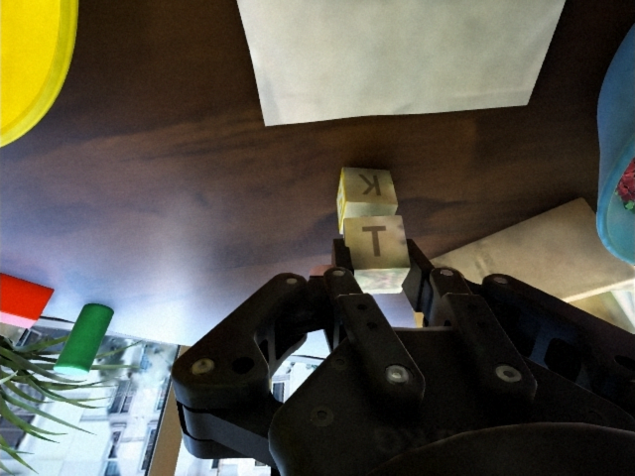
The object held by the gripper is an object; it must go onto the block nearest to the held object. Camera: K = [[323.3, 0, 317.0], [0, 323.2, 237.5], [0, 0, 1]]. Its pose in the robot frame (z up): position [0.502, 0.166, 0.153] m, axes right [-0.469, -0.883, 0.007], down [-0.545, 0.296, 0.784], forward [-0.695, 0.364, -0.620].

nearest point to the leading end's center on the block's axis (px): (369, 234)
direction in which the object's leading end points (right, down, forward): [-0.01, -0.84, 0.54]

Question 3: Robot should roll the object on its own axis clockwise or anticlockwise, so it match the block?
clockwise

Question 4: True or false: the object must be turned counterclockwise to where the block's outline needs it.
False

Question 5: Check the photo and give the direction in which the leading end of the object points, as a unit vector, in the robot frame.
[0.09, -0.05, -1.00]

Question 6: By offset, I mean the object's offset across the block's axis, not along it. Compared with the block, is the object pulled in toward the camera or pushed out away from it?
Pulled in

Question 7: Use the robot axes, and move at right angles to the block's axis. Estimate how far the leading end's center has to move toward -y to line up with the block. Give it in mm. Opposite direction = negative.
-1.3

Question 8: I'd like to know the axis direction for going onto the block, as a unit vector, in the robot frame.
[0.00, 0.00, -1.00]

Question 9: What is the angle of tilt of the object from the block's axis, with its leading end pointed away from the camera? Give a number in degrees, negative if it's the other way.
-5.4

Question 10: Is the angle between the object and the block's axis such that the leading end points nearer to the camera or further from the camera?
nearer

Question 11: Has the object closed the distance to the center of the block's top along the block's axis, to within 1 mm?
no

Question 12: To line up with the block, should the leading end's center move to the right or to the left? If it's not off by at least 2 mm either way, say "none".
none
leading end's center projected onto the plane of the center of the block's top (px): (368, 217)
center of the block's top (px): (367, 220)

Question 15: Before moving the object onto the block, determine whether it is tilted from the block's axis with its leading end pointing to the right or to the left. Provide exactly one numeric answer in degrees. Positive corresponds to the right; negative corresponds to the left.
1.2

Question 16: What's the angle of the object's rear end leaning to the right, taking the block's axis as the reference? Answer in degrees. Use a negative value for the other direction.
-1.2

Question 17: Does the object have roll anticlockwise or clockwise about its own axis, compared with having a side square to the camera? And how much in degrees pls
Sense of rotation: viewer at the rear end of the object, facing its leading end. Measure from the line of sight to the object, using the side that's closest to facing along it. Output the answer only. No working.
7.9 degrees clockwise
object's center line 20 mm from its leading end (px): (373, 264)
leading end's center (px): (370, 231)
